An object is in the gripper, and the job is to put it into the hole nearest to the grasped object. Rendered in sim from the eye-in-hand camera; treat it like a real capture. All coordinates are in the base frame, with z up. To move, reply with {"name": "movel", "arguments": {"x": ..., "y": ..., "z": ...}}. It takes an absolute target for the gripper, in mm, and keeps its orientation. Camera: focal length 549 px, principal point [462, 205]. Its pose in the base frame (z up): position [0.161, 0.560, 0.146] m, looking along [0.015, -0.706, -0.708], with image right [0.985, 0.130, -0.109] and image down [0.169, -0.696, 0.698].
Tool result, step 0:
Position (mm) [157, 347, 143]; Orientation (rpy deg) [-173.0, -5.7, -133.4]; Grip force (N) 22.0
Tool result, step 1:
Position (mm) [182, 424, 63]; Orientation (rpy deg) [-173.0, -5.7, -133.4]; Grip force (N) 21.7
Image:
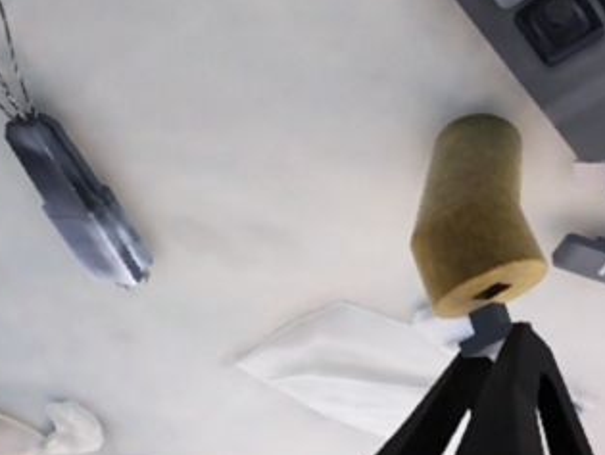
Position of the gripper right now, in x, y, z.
[182, 424, 63]
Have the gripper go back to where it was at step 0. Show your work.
Now at [182, 424, 63]
Move by [-25, -77, 80]
x: 182 - 25 = 157
y: 424 - 77 = 347
z: 63 + 80 = 143
=> {"name": "movel", "arguments": {"x": 157, "y": 347, "z": 143}}
